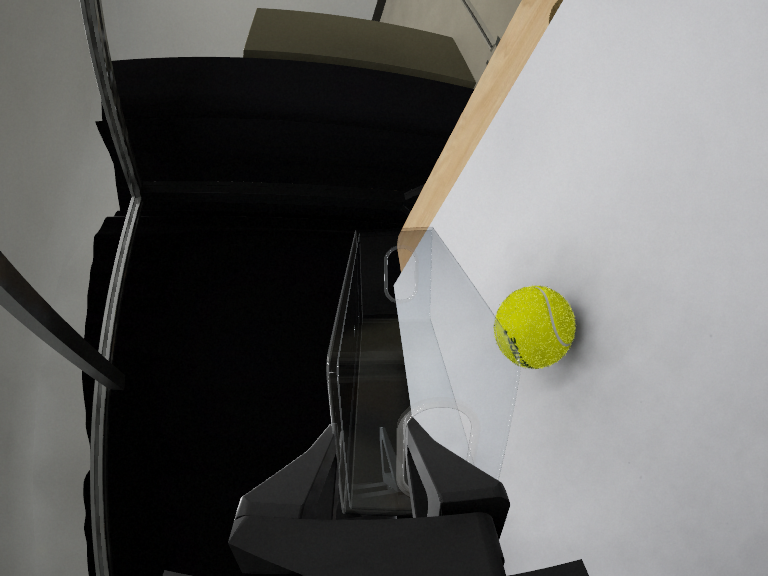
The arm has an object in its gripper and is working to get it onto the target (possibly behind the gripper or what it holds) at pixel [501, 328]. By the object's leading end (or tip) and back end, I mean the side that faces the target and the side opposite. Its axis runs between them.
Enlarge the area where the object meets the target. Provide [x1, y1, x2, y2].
[310, 150, 730, 570]
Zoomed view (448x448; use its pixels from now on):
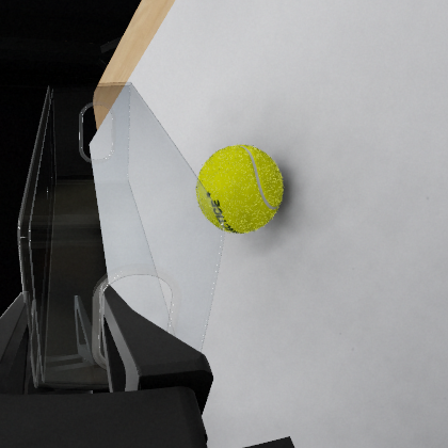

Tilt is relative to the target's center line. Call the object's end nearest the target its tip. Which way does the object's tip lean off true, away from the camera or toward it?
Toward

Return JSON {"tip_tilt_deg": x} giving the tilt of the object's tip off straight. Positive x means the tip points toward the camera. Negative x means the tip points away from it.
{"tip_tilt_deg": 15.7}

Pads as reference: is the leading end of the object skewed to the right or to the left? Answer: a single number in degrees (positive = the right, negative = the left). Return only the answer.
+89.2

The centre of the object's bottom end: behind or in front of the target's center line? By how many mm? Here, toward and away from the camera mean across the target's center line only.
In front, 4 mm

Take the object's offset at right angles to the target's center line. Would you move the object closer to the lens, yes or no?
No

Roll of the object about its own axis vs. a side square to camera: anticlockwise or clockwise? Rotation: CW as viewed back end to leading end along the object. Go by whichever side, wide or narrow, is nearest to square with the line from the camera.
Clockwise

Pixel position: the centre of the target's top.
(204, 190)

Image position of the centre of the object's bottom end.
(154, 190)

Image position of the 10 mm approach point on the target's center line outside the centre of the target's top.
(192, 190)

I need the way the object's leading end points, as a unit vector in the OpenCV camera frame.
[1.00, -0.02, 0.02]

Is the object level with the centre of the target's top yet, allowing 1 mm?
No

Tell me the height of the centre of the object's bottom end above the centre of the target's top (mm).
42 mm

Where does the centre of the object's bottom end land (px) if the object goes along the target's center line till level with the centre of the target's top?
(207, 188)

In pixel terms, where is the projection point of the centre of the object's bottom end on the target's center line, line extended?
(151, 191)

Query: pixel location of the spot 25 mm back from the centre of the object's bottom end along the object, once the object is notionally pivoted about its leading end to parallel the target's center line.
(119, 191)

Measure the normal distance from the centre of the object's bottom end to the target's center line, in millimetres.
4 mm
